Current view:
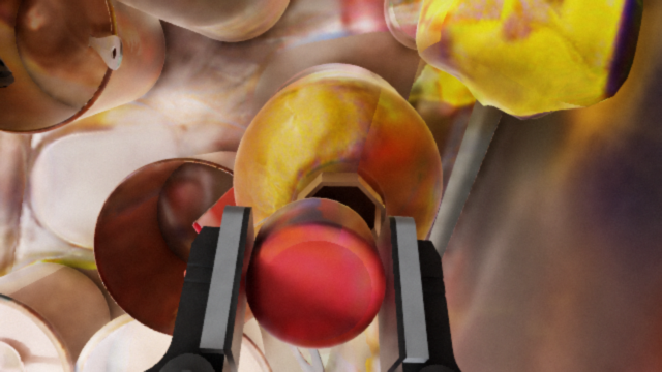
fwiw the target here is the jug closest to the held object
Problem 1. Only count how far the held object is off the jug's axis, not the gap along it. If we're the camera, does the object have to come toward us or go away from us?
toward us
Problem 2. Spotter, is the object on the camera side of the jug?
No
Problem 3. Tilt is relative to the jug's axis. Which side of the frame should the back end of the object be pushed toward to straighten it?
Left
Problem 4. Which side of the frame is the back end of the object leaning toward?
Right
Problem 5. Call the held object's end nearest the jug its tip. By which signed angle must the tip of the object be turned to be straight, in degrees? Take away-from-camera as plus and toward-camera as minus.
+4.5°
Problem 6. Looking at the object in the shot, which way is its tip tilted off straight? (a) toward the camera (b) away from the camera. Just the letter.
a
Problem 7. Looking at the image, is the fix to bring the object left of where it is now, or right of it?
The fix is to bring it right.
